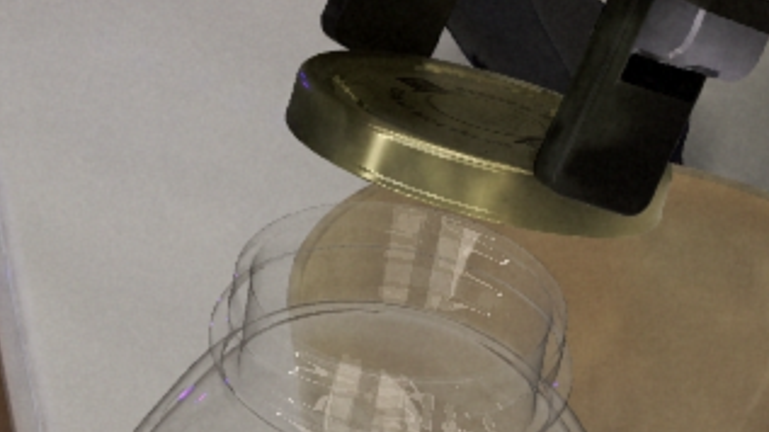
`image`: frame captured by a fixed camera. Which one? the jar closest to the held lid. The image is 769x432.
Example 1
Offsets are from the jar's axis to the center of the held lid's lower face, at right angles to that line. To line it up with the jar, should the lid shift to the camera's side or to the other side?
the camera's side

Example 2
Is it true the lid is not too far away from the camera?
No

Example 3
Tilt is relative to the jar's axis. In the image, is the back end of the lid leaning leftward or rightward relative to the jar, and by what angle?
Rightward, 5.4°

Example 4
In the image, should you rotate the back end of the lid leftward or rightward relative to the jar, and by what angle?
Leftward, 5.4°

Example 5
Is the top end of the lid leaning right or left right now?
Right

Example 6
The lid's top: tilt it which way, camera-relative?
Toward the camera.

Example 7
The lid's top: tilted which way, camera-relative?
Away from the camera.

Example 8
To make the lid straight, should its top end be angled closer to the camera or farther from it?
It should be angled closer to the camera.

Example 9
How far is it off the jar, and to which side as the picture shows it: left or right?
8 mm to the right
